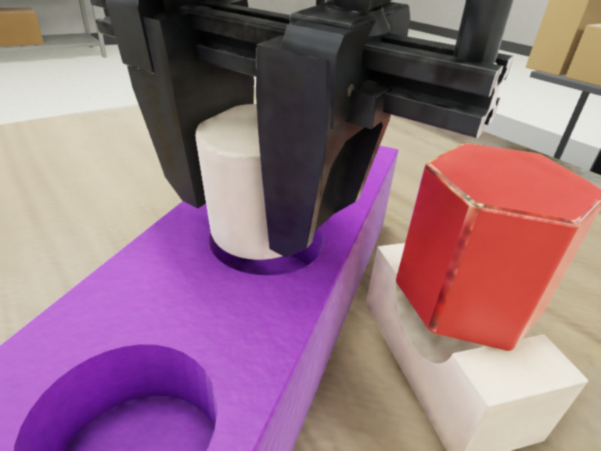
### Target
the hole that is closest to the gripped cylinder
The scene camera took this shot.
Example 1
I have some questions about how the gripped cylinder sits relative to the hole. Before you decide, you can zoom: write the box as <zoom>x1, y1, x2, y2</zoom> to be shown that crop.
<zoom>130, 40, 400, 310</zoom>
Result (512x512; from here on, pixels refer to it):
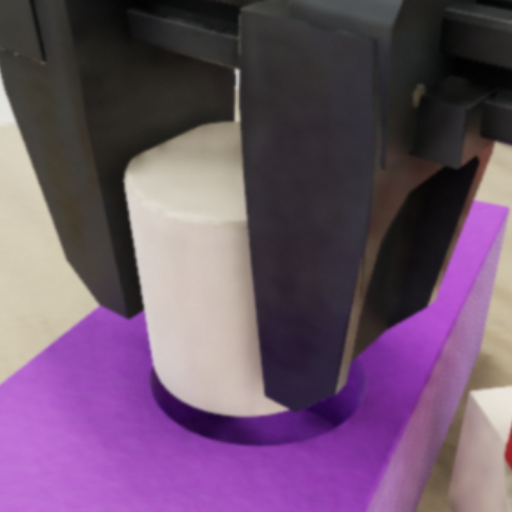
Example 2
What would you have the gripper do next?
Tilt the gripped cylinder's rear end 3.0 degrees right and 4.5 degrees away from the camera, pivoting on its lower end. Then push it straight in.
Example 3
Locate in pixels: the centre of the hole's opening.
(259, 374)
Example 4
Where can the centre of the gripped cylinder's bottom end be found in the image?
(251, 352)
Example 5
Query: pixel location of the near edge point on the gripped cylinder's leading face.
(250, 419)
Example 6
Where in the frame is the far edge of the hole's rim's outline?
(260, 317)
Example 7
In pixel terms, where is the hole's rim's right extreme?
(366, 375)
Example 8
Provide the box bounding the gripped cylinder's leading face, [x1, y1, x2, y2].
[153, 297, 347, 419]
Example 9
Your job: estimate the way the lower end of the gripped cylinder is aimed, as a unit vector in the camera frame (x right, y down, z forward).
[-0.01, 0.78, 0.63]
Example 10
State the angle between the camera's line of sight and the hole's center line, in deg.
54.0 degrees
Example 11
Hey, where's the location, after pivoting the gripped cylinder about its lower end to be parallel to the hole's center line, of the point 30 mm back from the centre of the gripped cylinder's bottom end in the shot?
(253, 162)
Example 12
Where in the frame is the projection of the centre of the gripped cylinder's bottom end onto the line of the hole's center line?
(260, 348)
